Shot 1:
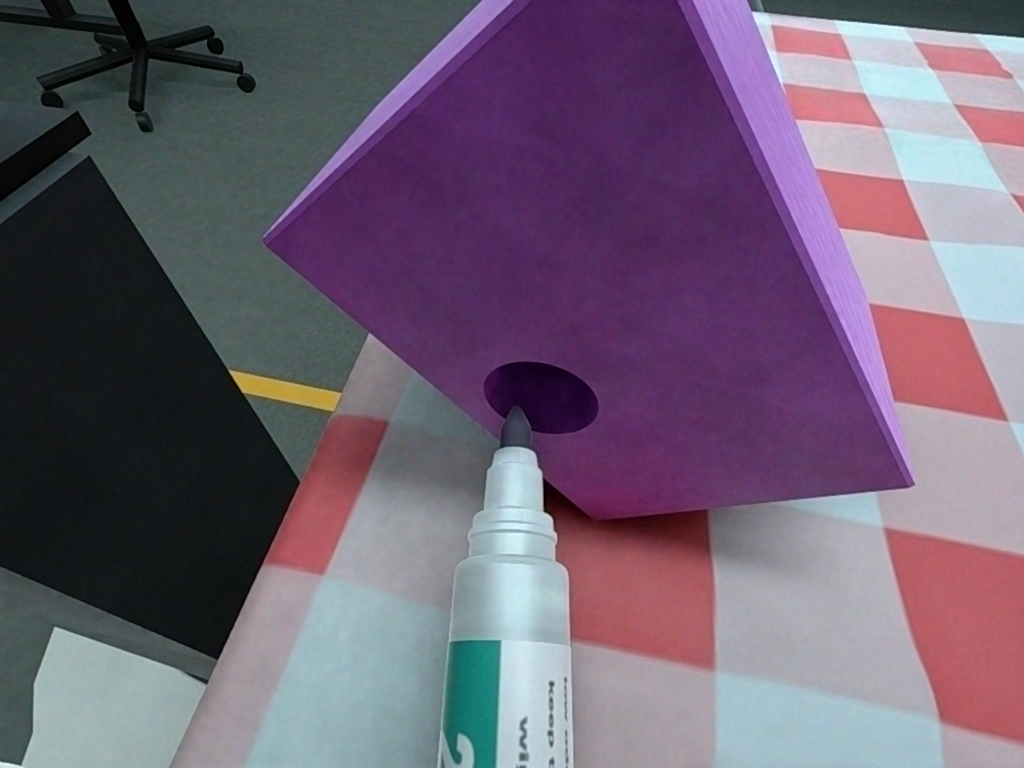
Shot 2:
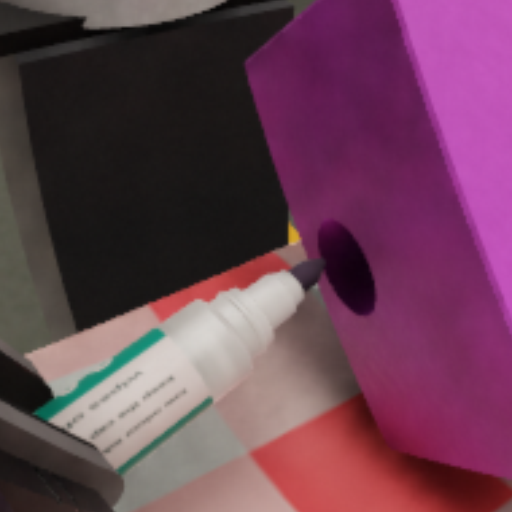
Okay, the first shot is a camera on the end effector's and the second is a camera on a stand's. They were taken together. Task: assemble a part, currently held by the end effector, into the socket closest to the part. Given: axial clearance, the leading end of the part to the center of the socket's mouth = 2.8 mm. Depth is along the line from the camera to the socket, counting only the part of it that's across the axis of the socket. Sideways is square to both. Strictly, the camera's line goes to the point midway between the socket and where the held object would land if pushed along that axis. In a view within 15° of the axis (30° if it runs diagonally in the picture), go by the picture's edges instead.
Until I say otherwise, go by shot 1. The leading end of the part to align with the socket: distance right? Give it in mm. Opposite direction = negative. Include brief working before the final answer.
Leading end at (516, 407), socket at (539, 400)
Gap along the axis ≈ 2.8 mm
Pushed straight in, it lands at (520, 394)
Its miss has a component of 20.3 px left
Scale that way ≈ 5.79 px/mm
Offset = 20.3 / 5.79 = 3.5 mm
Answer: 3.5

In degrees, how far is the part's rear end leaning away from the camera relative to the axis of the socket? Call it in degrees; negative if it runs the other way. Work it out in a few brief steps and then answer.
If it were straight, the part would be seen about 56° from end-on
It's seen about 62° from end-on
Its rear end leans 62 - 56 = 6° away from the camera, so its leading end points toward the camera
Answer: 6

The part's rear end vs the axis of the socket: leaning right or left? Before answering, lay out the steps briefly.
Leading end at (516, 407)
30 mm back along its center line: (510, 596)
If it were straight, that would be at (465, 584)
The difference has a component of 46.9 px right
At about 7.28 px/mm, that's 46.9 / 7.28 = 6.4 mm
Its rear end leans asin(6.4 / 30) = 12° that way, so its leading end points left
Answer: Right
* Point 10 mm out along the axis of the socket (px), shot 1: (527, 449)
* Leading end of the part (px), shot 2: (323, 261)
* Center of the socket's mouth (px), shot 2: (345, 268)
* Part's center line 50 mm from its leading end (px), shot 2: (121, 412)
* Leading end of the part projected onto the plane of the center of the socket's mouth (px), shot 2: (335, 256)

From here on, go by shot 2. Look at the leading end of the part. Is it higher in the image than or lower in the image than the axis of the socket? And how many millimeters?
Higher, 2.9 mm

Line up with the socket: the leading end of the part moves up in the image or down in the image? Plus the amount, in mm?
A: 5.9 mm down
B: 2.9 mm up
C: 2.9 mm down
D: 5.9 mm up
C

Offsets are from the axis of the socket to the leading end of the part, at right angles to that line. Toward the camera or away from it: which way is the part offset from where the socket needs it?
Away

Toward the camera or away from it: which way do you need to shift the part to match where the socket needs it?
Toward

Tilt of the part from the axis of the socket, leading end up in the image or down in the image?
Up

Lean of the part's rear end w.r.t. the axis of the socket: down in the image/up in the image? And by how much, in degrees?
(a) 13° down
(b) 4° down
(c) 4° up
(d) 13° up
a
